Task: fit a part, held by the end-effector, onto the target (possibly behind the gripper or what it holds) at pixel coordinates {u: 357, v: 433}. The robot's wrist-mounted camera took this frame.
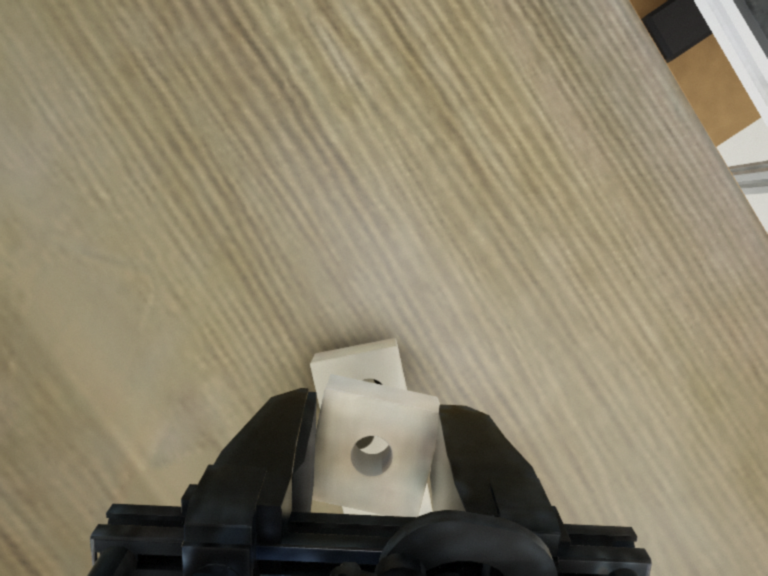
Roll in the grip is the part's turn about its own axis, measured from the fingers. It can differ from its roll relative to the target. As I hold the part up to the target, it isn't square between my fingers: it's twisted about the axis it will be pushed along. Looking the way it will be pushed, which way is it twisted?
Clockwise

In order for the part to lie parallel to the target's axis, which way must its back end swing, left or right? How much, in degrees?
0 deg

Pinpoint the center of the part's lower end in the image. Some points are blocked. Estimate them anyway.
(372, 435)

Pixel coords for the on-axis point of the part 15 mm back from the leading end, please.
(372, 456)

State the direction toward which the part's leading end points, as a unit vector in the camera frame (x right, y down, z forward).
[-0.01, -0.10, 0.99]

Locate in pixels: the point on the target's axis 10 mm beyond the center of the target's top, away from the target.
(356, 447)

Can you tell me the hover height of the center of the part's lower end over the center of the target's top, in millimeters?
1.3 mm

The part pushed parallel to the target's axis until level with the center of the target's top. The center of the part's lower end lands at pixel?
(372, 434)

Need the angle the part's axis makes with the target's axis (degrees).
0 deg
